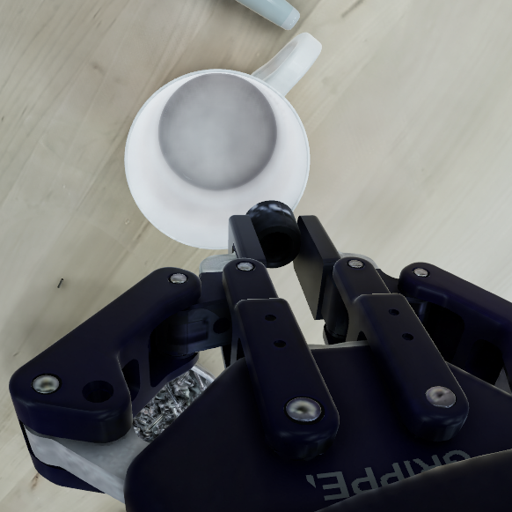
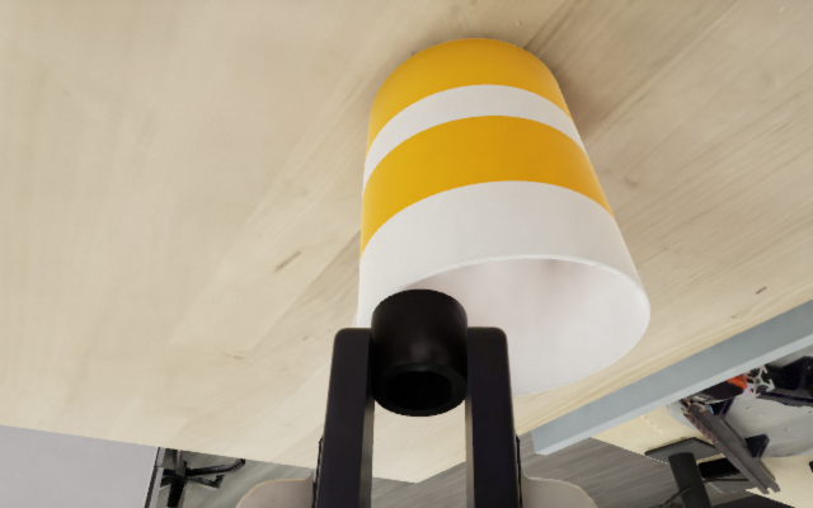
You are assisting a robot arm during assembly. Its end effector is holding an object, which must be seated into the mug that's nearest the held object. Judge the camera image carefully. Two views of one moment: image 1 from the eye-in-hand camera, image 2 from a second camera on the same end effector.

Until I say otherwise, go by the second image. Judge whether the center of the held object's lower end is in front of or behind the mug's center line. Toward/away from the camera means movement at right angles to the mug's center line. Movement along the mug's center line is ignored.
In front

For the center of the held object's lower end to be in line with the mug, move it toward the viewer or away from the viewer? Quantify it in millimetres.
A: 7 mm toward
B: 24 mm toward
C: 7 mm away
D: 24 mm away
D

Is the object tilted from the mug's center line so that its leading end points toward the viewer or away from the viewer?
Away

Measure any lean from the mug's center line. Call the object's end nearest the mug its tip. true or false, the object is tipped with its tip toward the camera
false
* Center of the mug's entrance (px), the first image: (217, 163)
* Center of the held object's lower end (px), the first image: (268, 223)
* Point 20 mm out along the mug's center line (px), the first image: (216, 177)
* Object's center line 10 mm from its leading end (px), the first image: (272, 237)
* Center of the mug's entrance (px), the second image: (499, 341)
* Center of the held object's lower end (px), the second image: (419, 322)
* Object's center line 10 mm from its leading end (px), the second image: (419, 360)
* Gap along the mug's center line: 6 mm
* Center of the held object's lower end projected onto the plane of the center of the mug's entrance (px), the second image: (417, 299)
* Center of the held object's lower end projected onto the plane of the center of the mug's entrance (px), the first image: (267, 218)

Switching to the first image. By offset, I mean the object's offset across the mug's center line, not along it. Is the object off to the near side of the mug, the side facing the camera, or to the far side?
far
